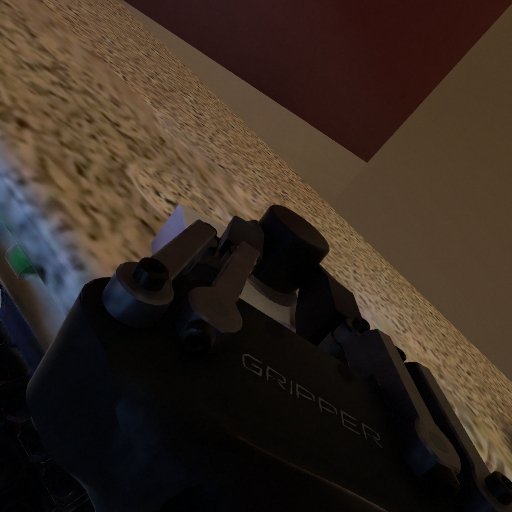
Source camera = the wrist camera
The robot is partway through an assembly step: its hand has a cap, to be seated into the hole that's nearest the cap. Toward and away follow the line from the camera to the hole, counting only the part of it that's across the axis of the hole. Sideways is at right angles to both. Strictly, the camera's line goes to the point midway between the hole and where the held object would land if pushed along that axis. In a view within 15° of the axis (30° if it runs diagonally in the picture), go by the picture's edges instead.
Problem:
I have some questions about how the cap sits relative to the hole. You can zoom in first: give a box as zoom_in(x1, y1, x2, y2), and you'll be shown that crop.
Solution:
zoom_in(190, 200, 330, 340)
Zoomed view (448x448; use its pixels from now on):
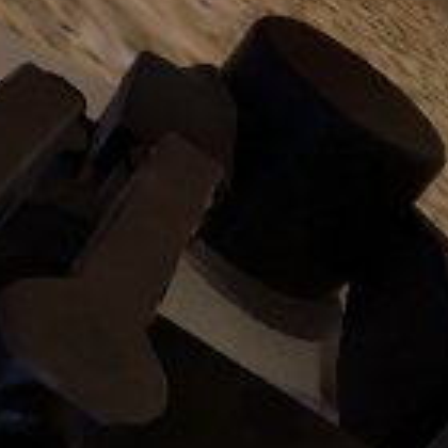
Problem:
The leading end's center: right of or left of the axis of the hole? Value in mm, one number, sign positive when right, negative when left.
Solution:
-2
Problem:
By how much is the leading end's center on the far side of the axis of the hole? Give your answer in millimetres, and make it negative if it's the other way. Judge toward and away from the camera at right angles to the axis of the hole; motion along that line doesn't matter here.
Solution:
-2
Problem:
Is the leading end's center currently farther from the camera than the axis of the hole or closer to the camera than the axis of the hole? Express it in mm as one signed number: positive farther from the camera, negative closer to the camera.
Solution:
-2
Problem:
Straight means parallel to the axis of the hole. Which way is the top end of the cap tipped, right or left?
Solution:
It's tipped left.
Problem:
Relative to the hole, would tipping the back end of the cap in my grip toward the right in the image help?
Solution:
Yes
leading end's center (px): (249, 220)
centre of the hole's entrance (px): (244, 243)
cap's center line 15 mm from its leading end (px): (315, 137)
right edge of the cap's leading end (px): (339, 292)
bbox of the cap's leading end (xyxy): [154, 144, 341, 301]
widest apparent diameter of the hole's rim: 257 px
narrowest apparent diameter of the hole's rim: 99 px
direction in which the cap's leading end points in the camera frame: [-0.56, 0.74, 0.37]
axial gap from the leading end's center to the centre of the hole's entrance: 4 mm
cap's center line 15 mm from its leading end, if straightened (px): (320, 141)
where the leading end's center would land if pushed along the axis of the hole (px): (232, 239)
